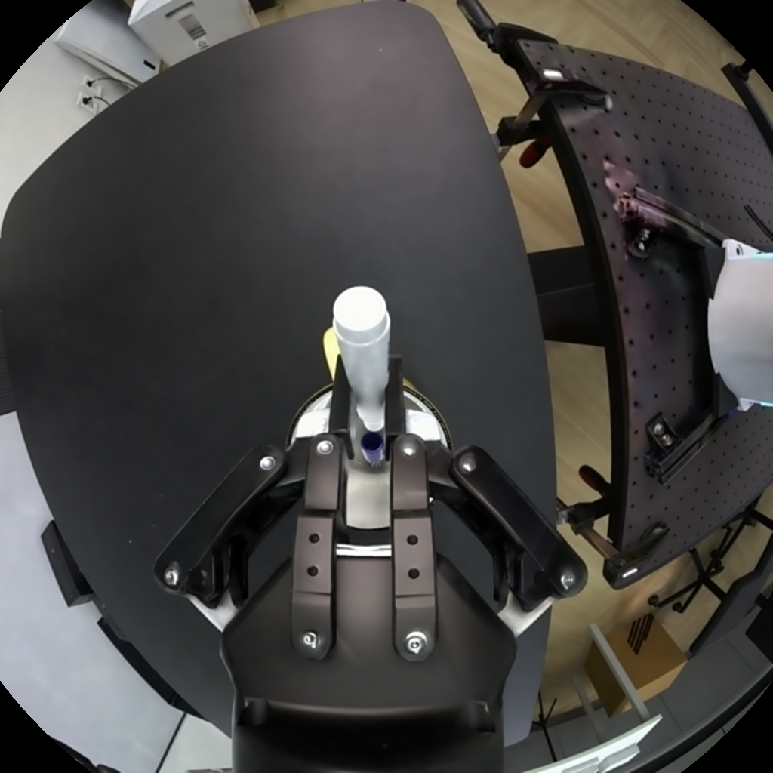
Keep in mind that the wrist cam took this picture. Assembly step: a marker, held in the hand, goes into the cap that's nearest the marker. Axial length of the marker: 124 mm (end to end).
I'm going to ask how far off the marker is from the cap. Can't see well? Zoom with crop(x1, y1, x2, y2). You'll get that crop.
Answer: crop(340, 370, 450, 480)
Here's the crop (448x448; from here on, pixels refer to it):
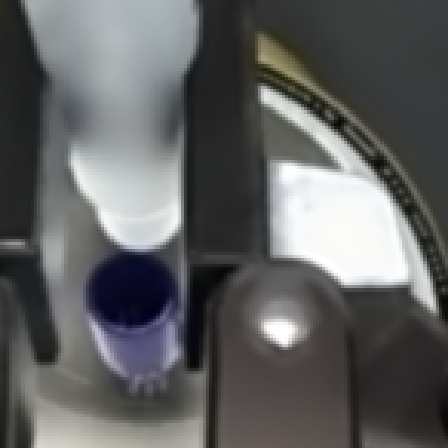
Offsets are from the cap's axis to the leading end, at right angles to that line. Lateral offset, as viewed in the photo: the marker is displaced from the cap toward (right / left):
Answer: Right
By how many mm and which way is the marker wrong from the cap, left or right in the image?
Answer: 3.6 mm right
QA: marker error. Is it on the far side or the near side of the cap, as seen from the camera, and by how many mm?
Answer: Near side, 2.0 mm
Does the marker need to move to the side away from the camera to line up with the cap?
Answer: Yes
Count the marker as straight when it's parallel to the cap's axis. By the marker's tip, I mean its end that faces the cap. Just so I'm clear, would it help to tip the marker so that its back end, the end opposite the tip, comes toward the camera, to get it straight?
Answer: No
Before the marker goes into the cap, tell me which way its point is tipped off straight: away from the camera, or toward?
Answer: Away
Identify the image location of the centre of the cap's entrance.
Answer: [131, 293]
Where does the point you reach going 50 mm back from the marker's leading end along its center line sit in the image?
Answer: [127, 109]
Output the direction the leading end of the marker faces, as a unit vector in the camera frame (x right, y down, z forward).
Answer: [-0.01, 0.32, 0.95]
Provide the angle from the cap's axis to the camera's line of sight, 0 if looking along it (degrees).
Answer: 21°
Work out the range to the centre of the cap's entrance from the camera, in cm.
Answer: 23.2 cm
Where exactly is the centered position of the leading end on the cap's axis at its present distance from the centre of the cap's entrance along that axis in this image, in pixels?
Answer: [113, 201]
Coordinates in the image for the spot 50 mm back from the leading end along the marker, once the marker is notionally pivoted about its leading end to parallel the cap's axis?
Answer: [114, 28]
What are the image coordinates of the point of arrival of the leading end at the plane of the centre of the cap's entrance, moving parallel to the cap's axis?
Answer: [154, 300]
